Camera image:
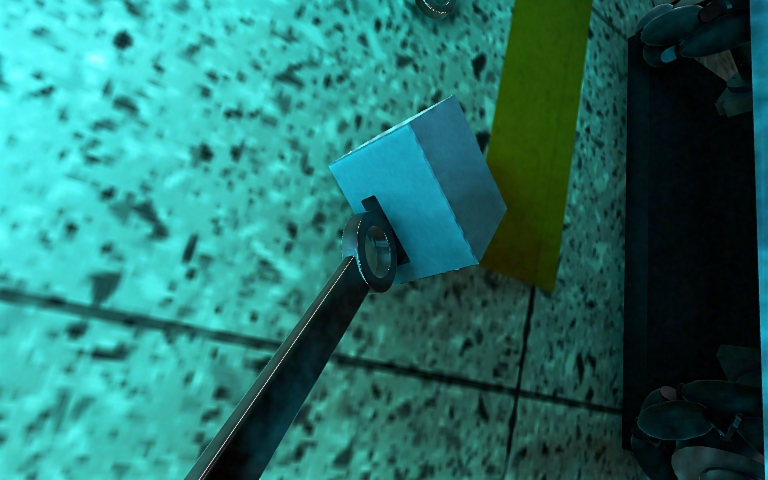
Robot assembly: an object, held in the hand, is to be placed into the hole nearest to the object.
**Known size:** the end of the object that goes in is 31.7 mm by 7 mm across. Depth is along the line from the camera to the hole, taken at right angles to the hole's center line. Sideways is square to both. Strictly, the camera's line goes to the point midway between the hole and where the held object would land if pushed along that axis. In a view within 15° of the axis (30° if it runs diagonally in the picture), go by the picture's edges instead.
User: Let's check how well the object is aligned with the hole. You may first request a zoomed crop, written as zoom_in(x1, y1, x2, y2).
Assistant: zoom_in(160, 100, 510, 450)
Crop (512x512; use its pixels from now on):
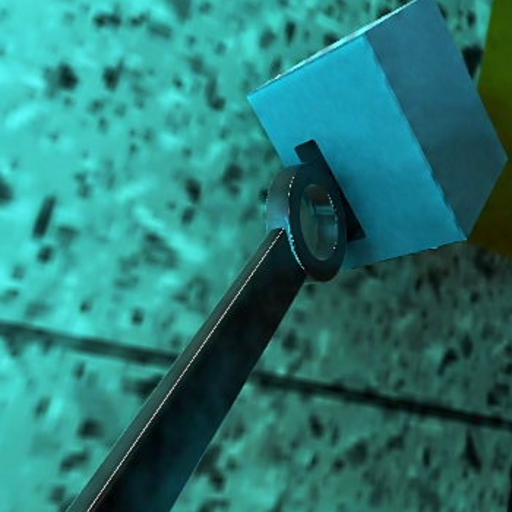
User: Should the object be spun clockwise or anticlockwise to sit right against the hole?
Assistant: anticlockwise
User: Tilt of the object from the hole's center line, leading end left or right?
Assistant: Left
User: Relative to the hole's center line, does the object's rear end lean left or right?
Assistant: Right
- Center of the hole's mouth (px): [330, 192]
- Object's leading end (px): [328, 192]
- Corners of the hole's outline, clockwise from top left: [293, 147], [314, 138], [367, 237], [346, 243]
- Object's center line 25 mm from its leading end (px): [296, 242]
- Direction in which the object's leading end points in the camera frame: [0.33, -0.52, 0.79]
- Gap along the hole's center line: 1.0 mm
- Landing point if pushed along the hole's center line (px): [330, 191]
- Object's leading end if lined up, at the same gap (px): [329, 194]
